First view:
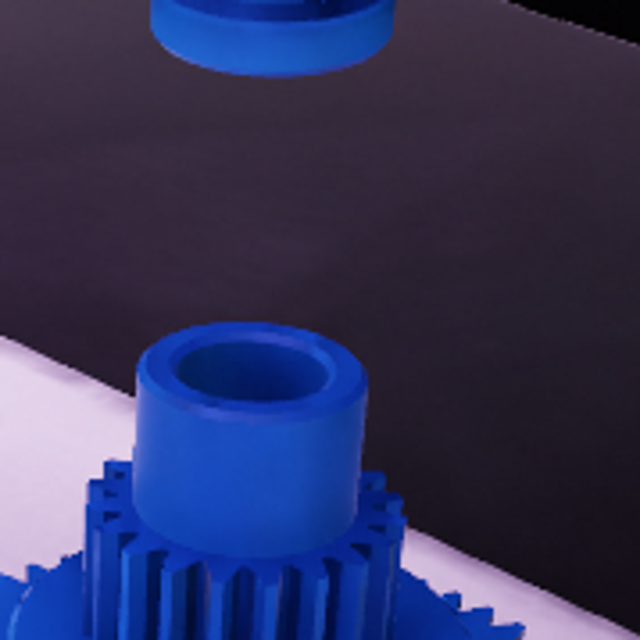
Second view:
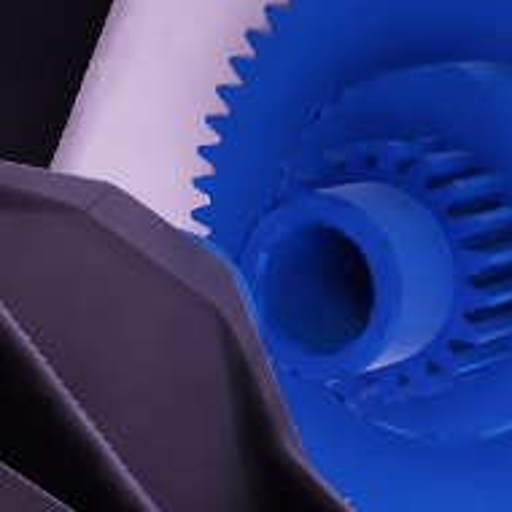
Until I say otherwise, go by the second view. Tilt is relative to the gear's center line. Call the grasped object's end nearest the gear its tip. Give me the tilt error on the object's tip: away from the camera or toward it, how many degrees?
Away from the camera, 6°
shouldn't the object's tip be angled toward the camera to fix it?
yes
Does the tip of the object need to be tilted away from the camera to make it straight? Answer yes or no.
no
